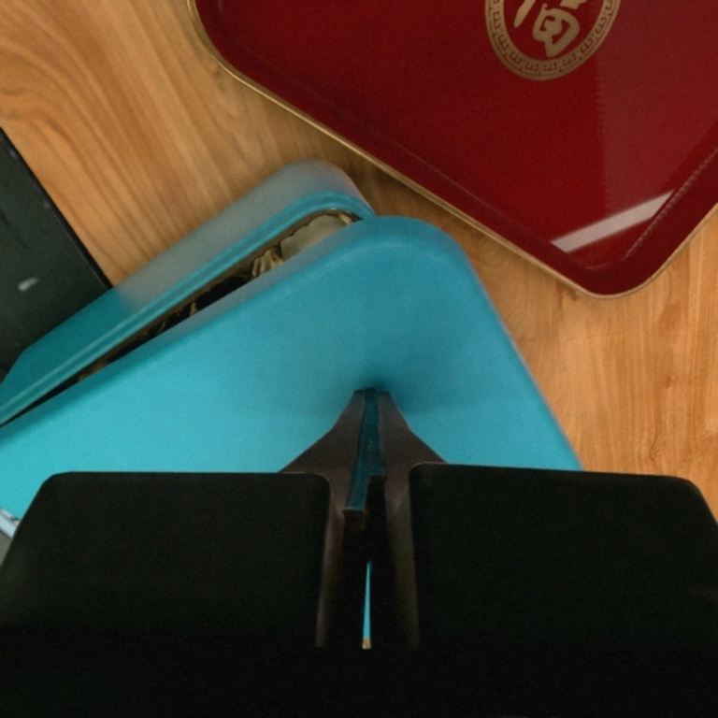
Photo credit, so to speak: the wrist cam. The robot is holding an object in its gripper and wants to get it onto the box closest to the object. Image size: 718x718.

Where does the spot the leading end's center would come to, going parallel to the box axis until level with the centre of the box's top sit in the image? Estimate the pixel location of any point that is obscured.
(316,456)
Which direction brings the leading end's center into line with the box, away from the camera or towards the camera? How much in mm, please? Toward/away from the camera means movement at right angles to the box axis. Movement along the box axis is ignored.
Away, 7.4 mm
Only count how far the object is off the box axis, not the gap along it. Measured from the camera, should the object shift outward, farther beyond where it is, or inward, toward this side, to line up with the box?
Outward
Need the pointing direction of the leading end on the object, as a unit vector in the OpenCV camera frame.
[0.00, -0.64, 0.76]
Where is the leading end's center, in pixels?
(324,500)
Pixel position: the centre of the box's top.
(284,474)
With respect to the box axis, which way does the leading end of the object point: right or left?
Right
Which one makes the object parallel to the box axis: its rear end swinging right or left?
Right
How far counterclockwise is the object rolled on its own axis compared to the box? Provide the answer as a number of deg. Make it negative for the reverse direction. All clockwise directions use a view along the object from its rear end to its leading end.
1.4
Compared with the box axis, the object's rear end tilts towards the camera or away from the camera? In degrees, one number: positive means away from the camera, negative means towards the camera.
7.1
